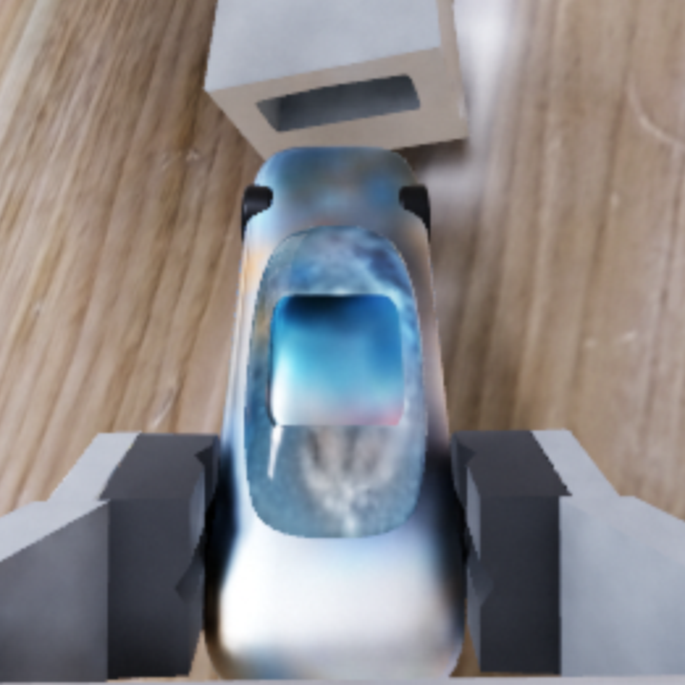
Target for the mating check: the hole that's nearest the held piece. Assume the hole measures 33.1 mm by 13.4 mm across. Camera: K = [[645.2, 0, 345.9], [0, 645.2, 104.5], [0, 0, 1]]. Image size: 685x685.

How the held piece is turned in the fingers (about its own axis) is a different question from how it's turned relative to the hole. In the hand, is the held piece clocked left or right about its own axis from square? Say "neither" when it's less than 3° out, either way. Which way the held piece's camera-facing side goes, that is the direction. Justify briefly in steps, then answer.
Across its leading end, its midline runs from (282, 147) to (390, 147)
Square in the fingers, that would run from (282, 147) to (390, 147)
So it's rolled about 0°
Answer: neither
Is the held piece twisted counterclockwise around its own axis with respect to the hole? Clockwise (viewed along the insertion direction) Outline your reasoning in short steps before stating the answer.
Across its leading end, its midline runs from (282, 147) to (390, 147)
Matched to the hole, that would run from (285, 158) to (388, 136)
So it's rolled about 18° clockwise
Answer: No
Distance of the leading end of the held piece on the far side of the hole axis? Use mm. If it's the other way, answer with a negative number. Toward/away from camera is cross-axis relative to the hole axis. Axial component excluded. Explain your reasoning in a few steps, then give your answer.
Leading end at (336, 147), hole at (337, 104)
Gap along the axis ≈ 13.0 mm
Pushed straight in, it lands at (337, 91)
Its miss has a component of 12.5 px towards the camera
Scale that way ≈ 2.81 px/mm
Offset = 12.5 / 2.81 = 4.4 mm
Answer: -4.4
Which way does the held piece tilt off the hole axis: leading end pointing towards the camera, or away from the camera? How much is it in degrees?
9° away
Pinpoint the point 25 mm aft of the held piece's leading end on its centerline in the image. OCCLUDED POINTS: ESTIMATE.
(335, 265)
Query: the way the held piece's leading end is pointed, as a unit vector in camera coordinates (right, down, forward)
[-0.01, -0.73, 0.69]
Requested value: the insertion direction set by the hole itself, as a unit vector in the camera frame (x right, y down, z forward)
[0.00, -0.83, 0.56]
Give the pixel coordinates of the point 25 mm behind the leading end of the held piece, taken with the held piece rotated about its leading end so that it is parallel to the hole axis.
(334, 275)
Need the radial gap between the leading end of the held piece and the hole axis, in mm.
4.5
